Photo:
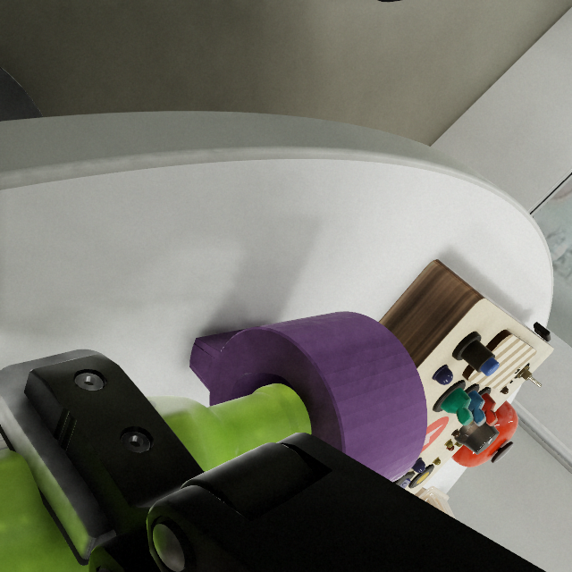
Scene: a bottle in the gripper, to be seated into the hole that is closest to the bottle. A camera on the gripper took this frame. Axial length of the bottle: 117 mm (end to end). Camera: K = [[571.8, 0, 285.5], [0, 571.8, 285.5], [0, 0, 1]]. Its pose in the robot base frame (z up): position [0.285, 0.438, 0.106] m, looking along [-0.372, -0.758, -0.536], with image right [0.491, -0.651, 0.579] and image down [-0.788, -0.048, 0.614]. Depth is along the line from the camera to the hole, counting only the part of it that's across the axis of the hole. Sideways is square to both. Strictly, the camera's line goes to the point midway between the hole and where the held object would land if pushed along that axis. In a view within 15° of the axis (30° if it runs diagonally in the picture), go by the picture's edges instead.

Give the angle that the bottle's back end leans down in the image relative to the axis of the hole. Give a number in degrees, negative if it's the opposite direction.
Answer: -1

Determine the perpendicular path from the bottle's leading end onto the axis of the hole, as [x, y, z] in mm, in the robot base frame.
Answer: [-8.4, -1.5, -5.1]

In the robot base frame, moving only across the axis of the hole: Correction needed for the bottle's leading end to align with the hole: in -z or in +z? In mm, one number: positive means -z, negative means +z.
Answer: 5

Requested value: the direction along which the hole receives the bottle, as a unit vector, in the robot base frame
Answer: [0.18, -0.98, 0.00]

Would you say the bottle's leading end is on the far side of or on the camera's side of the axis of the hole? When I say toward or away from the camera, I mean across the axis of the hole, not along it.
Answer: camera's side

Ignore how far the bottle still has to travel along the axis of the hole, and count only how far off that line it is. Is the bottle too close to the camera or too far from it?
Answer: Too close

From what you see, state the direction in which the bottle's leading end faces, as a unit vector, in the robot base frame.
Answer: [0.17, -0.99, 0.01]
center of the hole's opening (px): (267, 427)
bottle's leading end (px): (284, 422)
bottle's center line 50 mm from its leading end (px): (108, 479)
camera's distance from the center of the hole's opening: 16.6 cm
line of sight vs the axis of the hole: 52°
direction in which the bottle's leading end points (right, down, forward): [0.73, -0.08, 0.68]
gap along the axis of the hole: 2 mm
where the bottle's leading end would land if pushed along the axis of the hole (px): (289, 420)
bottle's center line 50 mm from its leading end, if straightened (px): (109, 483)
